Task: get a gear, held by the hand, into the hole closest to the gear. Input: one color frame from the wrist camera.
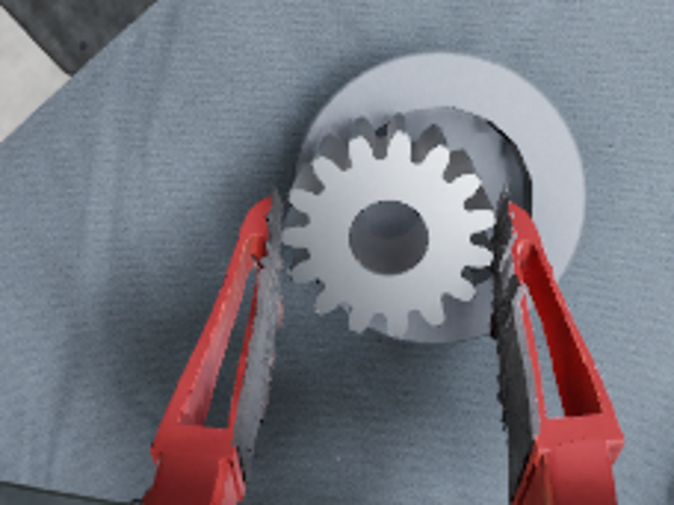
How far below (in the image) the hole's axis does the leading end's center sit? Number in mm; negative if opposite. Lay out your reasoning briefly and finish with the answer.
Leading end at (388, 205), hole at (439, 201)
Gap along the axis ≈ 4.5 mm
Pushed straight in, it lands at (388, 203)
Its miss has a component of 2.4 px down in the image
Scale that way ≈ 4.31 px/mm
Offset = 2.4 / 4.31 = 0.6 mm
Answer: 0.6

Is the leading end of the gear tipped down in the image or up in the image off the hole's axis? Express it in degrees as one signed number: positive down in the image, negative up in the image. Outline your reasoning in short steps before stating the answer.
Leading end at (388, 205)
20 mm back along its center line: (388, 230)
If it were straight, that would be at (387, 217)
The difference has a component of 13.5 px down in the image
At about 4.92 px/mm, that's 13.5 / 4.92 = 2.7 mm
Its tail end leans asin(2.7 / 20) = 8° that way, so its leading end points up in the image
Answer: -8

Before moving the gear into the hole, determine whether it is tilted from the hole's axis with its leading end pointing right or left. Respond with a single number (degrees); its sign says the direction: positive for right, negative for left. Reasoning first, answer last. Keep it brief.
Leading end at (388, 205)
20 mm back along its center line: (388, 230)
If it were straight, that would be at (387, 217)
The difference has a component of 1.1 px right
At about 5.01 px/mm, that's 1.1 / 5.01 = 0.2 mm
Its tail end leans asin(0.2 / 20) = 1° that way, so its leading end points left
Answer: -1
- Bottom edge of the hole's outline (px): (439, 293)
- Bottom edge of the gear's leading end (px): (388, 294)
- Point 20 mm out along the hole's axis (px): (444, 211)
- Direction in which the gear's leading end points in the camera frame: [0.01, -0.06, 1.00]
